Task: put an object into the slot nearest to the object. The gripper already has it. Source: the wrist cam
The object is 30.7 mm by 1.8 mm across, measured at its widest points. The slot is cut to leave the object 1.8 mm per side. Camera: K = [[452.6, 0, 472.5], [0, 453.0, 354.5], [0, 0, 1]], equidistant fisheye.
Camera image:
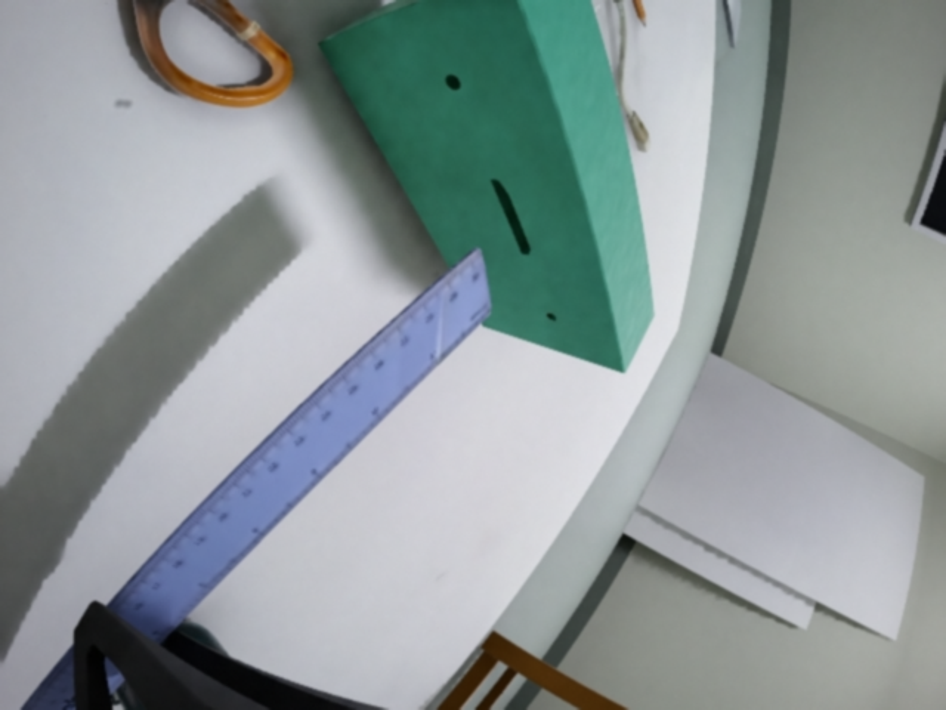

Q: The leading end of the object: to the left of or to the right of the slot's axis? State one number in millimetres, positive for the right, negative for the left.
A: 5.8
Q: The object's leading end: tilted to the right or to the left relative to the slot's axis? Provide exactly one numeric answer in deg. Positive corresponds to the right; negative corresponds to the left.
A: 9
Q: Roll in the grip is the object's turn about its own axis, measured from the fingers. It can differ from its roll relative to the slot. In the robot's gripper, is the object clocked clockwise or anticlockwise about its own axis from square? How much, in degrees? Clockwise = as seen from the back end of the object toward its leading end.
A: 7° clockwise
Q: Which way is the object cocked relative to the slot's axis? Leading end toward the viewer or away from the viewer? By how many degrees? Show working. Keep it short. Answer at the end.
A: If it were straight, the object would be seen about 62° from end-on
It's seen about 61° from end-on
Its back end leans 62 - 61 = 1° toward the viewer, so its leading end points away from the viewer
So: 1° away
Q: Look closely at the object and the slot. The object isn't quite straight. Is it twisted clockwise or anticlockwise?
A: clockwise
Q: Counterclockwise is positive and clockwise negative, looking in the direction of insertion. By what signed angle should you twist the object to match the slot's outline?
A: +11°
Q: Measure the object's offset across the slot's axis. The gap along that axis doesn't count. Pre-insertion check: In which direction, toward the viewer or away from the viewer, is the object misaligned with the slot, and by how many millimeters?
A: Away from the viewer, 2.2 mm
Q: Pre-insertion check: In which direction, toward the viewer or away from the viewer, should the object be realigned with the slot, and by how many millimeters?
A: Toward the viewer, 2.2 mm
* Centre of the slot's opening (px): (513, 219)
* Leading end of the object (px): (487, 280)
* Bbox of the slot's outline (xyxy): [491, 179, 530, 254]
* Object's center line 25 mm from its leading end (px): (433, 329)
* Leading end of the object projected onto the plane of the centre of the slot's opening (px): (523, 232)
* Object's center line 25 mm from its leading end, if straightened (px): (442, 338)
